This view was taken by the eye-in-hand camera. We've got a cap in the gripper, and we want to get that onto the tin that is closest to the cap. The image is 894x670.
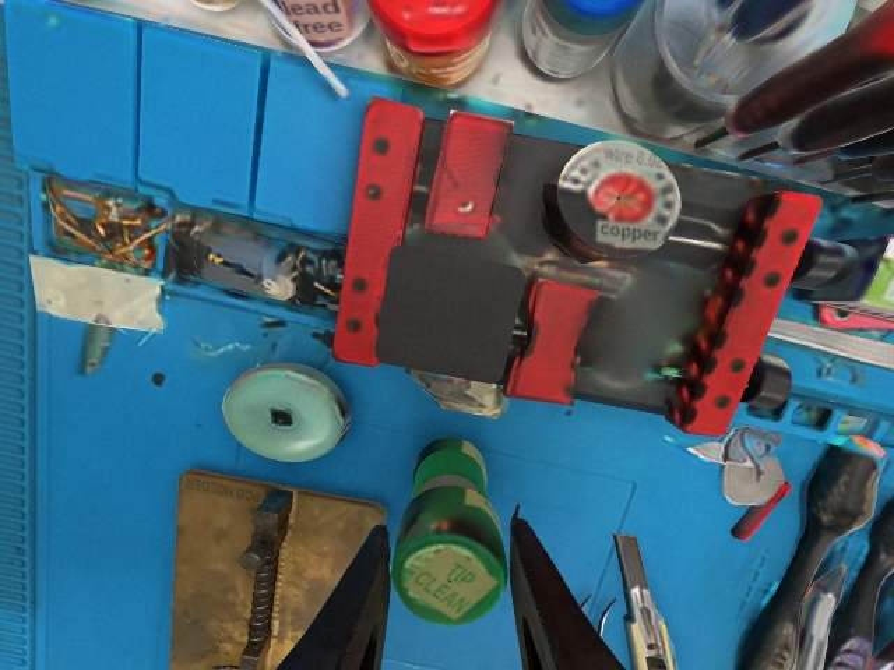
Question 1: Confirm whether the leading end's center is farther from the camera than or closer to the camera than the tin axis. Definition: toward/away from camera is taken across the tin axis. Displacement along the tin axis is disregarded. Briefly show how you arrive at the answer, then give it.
Leading end at [450, 531], tin at [449, 505]
Gap along the axis ≈ 15.3 mm
Pushed straight on, it lands at [450, 497]
Its miss has a component of 8.3 px closer to the camera
Scale that way ≈ 2.61 px/mm
Offset = 8.3 / 2.61 = 3.2 mm
Final answer: Closer

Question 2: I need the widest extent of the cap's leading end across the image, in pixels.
100

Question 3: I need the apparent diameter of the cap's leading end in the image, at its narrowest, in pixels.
89

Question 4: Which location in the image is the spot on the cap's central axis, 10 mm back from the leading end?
[449, 558]

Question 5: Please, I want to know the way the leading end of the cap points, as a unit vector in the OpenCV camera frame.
[0.02, -0.17, 0.99]

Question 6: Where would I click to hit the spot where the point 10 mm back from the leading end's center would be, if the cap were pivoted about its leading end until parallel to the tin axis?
[449, 559]

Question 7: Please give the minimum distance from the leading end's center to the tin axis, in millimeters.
3.2
